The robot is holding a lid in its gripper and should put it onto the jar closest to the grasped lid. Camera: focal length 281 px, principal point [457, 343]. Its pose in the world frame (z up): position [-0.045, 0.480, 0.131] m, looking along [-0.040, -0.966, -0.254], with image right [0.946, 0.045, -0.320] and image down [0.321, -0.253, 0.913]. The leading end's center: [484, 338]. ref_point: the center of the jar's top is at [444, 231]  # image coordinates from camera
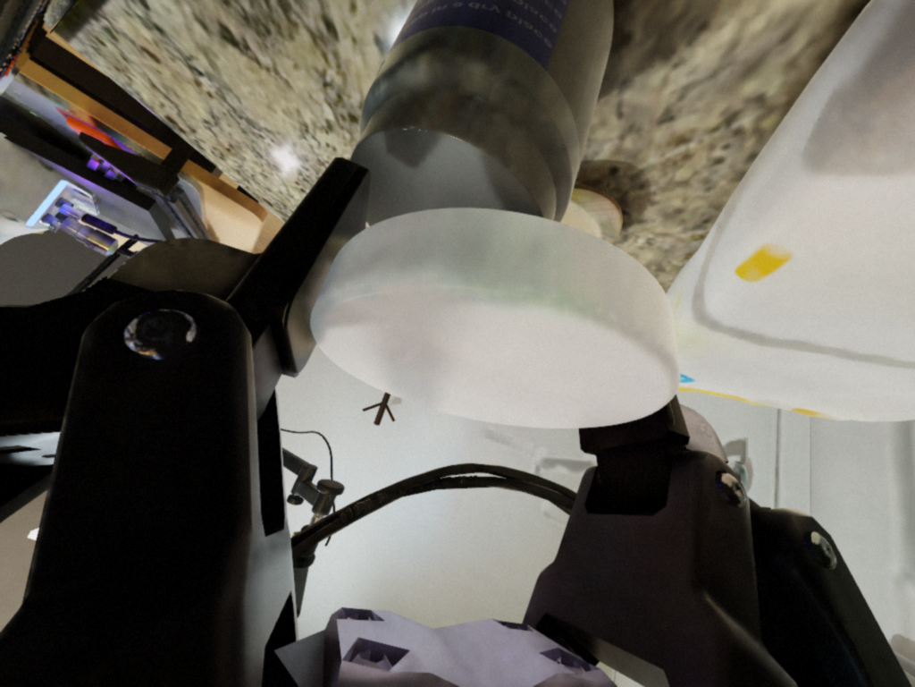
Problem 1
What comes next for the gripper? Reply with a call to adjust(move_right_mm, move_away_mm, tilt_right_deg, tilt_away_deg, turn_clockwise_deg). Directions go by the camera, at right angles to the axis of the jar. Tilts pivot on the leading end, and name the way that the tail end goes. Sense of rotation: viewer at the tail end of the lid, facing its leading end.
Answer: adjust(-18.5, 14.3, -5, 11, 0)
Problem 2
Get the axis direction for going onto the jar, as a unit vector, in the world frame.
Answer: [0.00, 0.00, -1.00]
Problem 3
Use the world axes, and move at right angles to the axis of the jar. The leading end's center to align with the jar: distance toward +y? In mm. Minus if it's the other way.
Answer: -12.2
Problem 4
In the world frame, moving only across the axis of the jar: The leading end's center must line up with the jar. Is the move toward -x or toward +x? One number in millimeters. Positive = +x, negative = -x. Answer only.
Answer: -19.9
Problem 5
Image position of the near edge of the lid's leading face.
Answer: [565, 219]
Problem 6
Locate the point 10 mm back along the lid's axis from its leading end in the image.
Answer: [476, 382]
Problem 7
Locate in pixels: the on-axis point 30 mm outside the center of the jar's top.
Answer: [406, 324]
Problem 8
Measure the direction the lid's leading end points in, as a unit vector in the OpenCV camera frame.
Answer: [0.20, -0.88, 0.43]
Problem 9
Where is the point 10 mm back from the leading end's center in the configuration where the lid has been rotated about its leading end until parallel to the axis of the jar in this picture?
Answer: [469, 382]
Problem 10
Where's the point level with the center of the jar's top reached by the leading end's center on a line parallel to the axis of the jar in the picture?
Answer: [521, 224]
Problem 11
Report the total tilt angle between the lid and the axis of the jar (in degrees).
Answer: 12.0°
